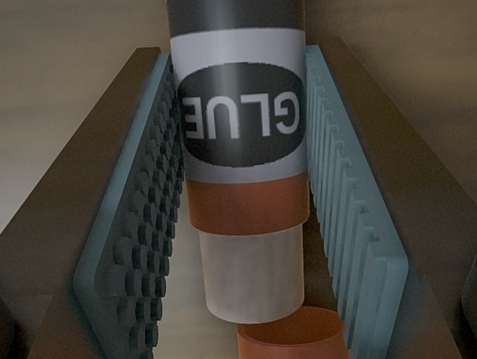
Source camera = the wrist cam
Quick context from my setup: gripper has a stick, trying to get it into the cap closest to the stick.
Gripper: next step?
Tilt the stick's back end 11 degrees further from the camera, pivoting on its leading end. Shift the stick 0.83 cm to the right and 0.13 cm nearer to the camera. Then guide it straight in.

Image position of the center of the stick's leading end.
(255, 297)

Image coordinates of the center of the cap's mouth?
(292, 323)

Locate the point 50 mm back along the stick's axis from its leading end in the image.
(240, 73)

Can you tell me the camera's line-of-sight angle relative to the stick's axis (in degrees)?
62 degrees

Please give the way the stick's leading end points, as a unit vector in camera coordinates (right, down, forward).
[0.06, 0.96, 0.29]

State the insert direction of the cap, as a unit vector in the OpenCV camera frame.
[0.07, 0.99, 0.09]

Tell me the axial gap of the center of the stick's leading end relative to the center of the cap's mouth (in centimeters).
0.64 cm

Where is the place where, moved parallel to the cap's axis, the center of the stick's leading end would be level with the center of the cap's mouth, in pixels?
(257, 324)

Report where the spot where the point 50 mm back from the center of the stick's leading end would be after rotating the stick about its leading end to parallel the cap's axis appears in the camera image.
(240, 79)
